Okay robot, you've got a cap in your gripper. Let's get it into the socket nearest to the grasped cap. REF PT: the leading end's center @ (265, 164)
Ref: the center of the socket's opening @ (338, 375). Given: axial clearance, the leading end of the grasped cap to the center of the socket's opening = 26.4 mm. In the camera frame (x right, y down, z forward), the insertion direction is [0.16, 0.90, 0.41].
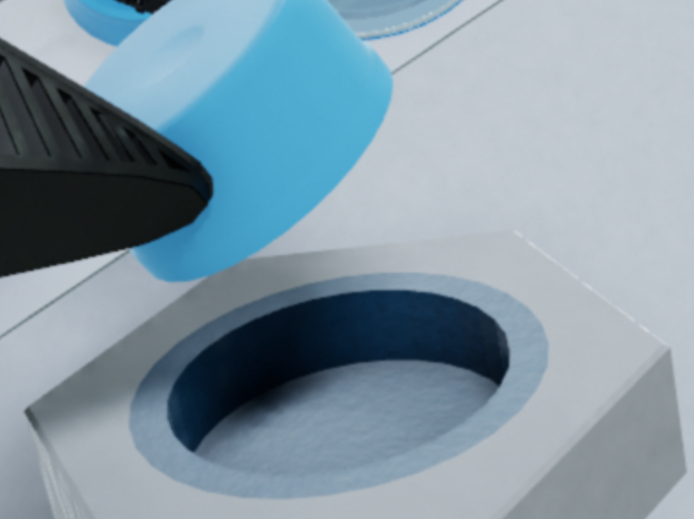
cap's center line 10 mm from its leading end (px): (206, 98)
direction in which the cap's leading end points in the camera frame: [0.58, 0.69, 0.43]
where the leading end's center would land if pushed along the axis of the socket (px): (312, 376)
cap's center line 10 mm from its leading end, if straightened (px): (246, 78)
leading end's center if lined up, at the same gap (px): (293, 163)
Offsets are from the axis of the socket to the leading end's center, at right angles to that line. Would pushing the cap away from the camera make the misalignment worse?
Yes
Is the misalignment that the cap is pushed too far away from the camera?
Yes
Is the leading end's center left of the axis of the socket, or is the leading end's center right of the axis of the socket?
left
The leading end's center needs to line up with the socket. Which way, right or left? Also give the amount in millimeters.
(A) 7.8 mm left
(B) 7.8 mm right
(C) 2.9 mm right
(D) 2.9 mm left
C
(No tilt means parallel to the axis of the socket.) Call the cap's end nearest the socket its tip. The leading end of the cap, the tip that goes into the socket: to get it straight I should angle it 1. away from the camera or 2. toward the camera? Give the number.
2
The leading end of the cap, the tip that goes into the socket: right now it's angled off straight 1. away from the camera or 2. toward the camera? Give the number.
1
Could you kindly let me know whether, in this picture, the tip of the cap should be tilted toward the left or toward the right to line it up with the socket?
The tip should be tilted toward the left.
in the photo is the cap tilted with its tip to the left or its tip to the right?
right
